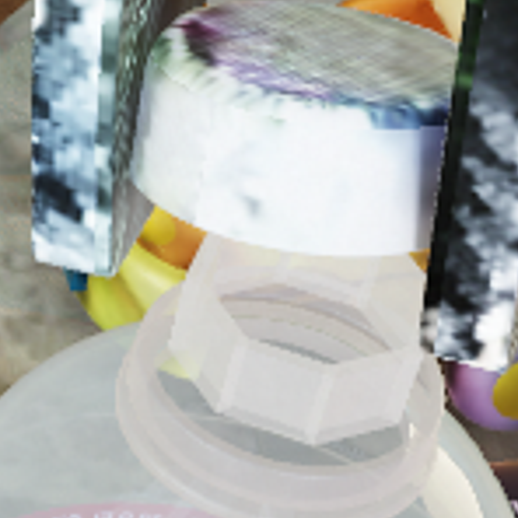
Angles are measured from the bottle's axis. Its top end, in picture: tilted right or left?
left
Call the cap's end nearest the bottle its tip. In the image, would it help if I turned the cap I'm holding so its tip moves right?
No
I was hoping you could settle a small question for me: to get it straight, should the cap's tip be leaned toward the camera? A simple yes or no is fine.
No
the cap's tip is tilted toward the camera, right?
yes
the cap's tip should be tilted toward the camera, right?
no
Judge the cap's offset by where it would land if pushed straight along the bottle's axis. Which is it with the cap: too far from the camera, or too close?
Too close to the camera, 6.0 mm.
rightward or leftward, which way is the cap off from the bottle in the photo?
leftward
